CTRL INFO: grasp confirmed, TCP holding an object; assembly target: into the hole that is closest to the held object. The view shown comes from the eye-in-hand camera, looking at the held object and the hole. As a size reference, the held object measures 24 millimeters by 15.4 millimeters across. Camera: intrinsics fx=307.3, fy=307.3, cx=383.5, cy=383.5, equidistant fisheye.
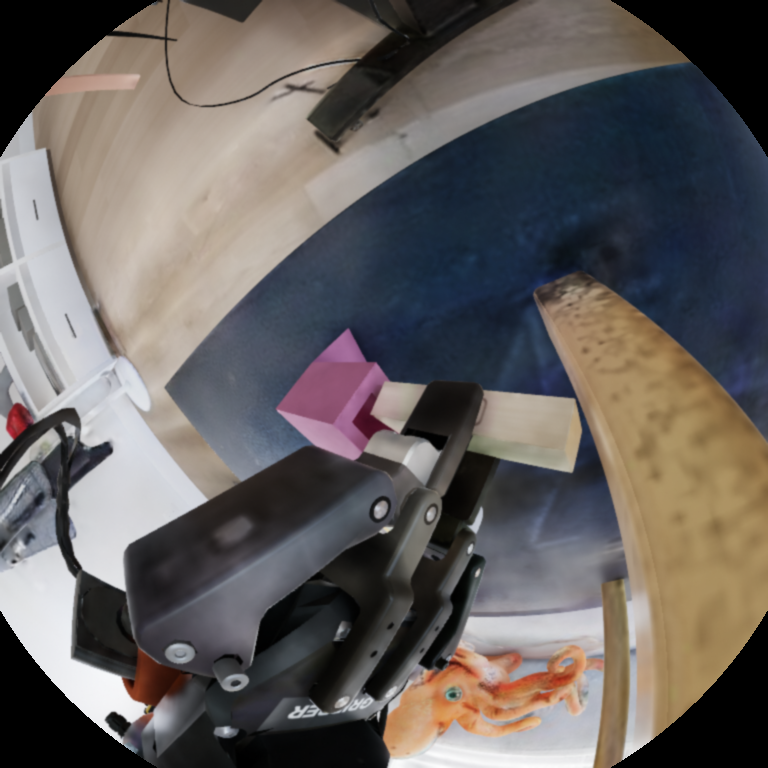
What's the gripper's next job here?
Roll the object 12 deg clockwise, as seen from its back end. Move the object 7.4 mm down in the image and 2.7 mm closer to the camera. Then guide it straight in.

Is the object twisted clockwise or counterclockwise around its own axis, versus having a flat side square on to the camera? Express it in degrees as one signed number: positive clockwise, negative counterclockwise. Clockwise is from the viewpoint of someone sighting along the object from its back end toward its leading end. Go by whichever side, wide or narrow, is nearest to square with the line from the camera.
19

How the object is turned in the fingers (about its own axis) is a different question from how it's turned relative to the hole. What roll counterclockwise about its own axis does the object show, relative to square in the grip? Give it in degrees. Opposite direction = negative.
12

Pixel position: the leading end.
(394, 409)

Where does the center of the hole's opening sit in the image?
(377, 424)

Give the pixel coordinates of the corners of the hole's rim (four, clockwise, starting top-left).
(371, 392), (399, 425), (382, 454), (351, 422)

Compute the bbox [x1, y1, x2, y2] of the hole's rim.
[351, 392, 399, 454]

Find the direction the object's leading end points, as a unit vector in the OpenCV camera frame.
[-0.69, -0.07, 0.72]

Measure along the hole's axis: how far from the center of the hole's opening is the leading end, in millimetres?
6.0 mm

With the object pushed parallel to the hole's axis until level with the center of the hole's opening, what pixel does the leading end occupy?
(384, 408)

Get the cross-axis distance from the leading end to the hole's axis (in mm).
7.9
